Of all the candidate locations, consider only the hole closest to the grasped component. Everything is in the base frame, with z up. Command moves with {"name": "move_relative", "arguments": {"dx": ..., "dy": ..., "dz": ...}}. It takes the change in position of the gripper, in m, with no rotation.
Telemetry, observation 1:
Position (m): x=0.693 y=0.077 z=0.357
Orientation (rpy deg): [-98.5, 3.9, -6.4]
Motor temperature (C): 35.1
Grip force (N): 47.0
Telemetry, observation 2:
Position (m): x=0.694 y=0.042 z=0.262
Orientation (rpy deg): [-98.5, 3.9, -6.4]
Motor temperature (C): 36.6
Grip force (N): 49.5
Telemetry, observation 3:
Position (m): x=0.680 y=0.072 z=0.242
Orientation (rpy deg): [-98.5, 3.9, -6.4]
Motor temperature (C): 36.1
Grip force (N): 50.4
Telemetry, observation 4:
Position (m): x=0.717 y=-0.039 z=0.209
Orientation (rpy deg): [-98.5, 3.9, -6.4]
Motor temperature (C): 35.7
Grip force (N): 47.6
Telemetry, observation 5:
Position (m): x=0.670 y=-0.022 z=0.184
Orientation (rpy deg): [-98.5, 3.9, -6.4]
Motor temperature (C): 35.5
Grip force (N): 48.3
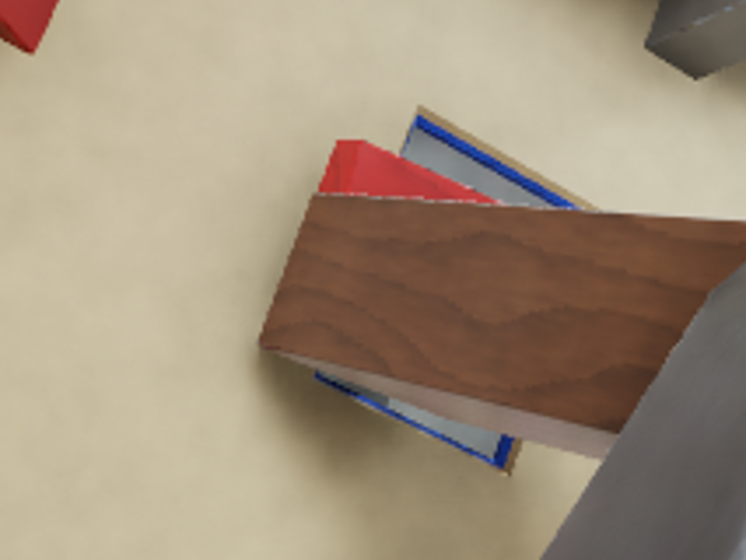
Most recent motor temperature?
35.5 C
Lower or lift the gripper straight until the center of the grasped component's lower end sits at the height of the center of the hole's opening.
{"name": "move_relative", "arguments": {"dx": 0.000, "dy": 0.000, "dz": -0.006}}
